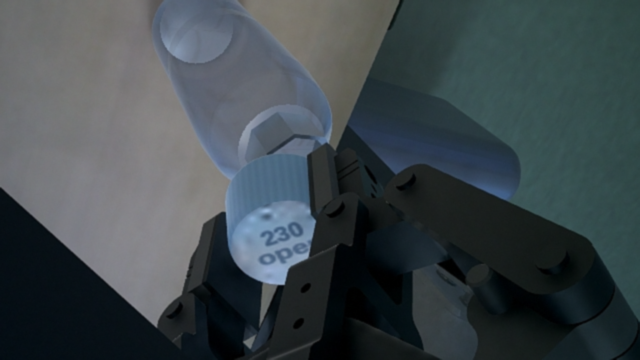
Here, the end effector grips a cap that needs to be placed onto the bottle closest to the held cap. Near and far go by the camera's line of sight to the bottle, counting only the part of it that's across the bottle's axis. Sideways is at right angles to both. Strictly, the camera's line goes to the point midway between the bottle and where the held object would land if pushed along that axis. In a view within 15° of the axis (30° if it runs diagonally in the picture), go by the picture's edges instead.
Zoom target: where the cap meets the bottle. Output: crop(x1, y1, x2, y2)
crop(180, 80, 410, 310)
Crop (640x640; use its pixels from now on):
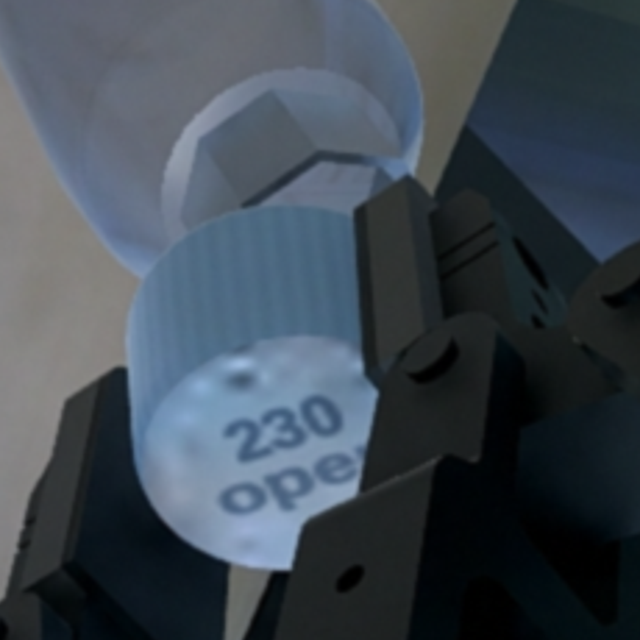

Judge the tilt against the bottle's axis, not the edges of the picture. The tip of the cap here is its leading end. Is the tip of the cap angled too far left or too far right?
Too far right

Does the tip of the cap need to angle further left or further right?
Further left

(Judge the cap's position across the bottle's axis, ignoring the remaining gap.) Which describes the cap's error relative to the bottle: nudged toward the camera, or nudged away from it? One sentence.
It's nudged toward the camera.

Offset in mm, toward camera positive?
6.8 mm
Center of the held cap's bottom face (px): (280, 327)
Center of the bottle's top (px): (333, 253)
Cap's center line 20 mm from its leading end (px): (294, 443)
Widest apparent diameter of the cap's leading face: 305 px
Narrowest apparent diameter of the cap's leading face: 242 px
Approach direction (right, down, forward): [-0.36, -0.48, 0.80]
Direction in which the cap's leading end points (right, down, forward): [-0.12, -0.58, 0.81]
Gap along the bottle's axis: 15.8 mm
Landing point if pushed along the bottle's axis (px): (239, 260)
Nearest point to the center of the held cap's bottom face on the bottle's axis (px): (380, 318)
